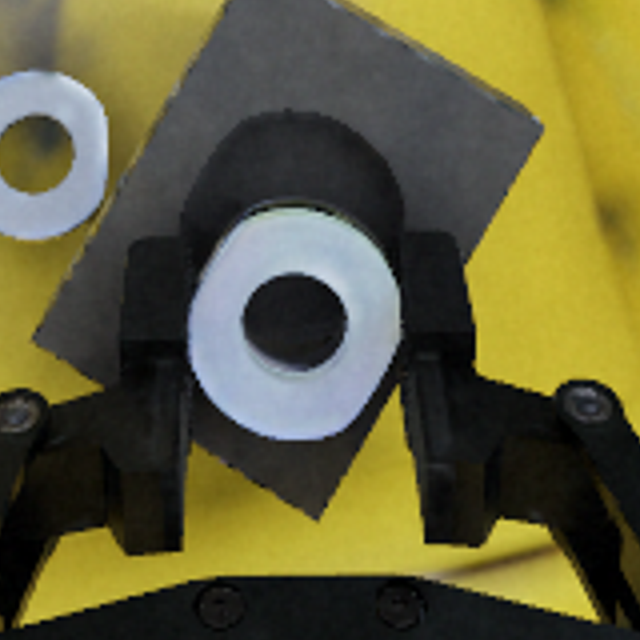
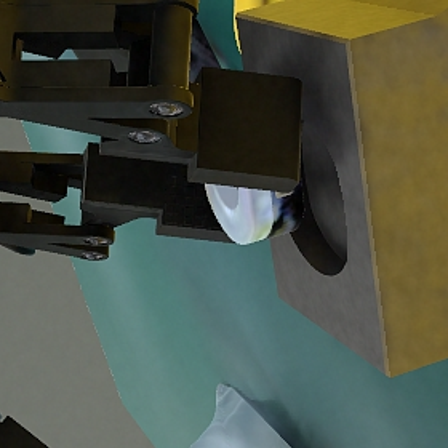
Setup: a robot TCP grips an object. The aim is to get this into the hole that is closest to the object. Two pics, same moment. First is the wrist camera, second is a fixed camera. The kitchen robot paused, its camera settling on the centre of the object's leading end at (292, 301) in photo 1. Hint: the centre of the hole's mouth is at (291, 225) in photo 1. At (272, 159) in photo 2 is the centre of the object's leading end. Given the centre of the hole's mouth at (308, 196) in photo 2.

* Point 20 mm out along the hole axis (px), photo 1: (293, 272)
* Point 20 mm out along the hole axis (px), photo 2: (208, 226)
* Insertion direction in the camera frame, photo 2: [0.94, -0.28, 0.20]
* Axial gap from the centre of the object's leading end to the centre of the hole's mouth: 4.1 mm
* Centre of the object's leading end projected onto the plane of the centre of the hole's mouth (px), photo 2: (292, 153)
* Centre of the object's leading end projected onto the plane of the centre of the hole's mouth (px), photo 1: (292, 290)

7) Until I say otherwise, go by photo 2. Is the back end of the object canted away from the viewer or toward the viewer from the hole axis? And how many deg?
0.8° away

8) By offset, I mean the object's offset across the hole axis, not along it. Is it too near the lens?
No

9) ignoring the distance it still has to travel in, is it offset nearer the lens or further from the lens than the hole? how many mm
further from the lens, 1.7 mm

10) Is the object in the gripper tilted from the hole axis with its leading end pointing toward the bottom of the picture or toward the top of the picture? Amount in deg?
0.3° down

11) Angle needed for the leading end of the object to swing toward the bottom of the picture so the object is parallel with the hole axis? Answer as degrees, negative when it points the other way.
-0.3

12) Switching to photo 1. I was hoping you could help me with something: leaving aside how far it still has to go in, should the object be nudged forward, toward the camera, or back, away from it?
forward

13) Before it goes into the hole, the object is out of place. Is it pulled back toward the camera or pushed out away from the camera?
Pushed out
